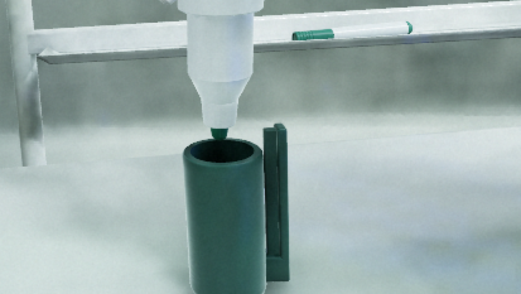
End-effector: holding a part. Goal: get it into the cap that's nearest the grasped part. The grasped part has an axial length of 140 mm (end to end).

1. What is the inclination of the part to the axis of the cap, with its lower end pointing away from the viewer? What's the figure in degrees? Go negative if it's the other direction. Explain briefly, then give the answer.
If it were straight, the part would be seen about 70° from end-on
It's seen about 65° from end-on
Its back end leans 70 - 65 = 5° toward the viewer, so its lower end points away from the viewer
Answer: 5

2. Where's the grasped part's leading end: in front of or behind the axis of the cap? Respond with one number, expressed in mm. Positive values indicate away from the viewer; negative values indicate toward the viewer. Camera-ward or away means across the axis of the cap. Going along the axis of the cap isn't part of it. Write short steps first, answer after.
Lower end at [219, 139], cap at [221, 151]
Gap along the axis ≈ 2.0 mm
Pushed straight in, it lands at [219, 148]
Its miss has a component of 3.1 px away from the viewer
Scale that way ≈ 1.61 px/mm
Offset = 3.1 / 1.61 = 1.9 mm
Answer: 1.9
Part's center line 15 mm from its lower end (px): [219, 75]
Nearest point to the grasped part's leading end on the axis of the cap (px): [221, 142]
